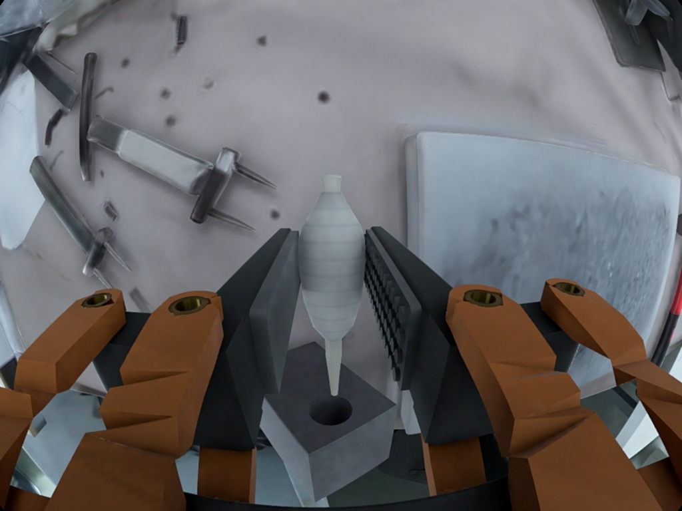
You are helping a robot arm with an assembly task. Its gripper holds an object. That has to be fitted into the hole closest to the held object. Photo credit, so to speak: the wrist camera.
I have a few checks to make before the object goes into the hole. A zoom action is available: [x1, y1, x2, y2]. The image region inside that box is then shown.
[180, 210, 430, 460]
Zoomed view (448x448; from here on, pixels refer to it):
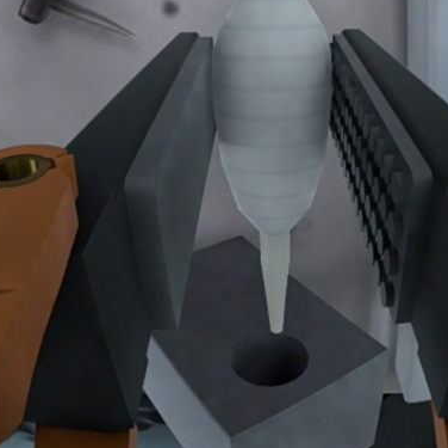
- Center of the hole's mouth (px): (269, 358)
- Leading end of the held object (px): (276, 329)
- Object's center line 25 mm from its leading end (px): (274, 240)
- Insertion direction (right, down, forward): [0.00, 0.96, 0.27]
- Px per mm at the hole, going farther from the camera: 2.7
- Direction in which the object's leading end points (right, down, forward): [0.01, 0.99, 0.17]
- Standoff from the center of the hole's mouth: 10.3 mm
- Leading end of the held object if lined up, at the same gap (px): (268, 329)
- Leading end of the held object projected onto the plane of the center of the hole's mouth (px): (277, 358)
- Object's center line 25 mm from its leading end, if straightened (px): (275, 246)
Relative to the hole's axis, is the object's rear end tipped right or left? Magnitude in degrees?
0°
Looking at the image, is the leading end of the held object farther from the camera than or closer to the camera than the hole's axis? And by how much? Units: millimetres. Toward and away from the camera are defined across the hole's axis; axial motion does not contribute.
0.1 mm closer
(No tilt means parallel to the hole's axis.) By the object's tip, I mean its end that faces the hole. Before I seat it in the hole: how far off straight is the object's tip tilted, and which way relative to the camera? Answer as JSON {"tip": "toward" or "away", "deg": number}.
{"tip": "toward", "deg": 6}
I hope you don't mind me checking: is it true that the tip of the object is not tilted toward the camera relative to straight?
No
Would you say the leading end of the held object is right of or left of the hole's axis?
Right
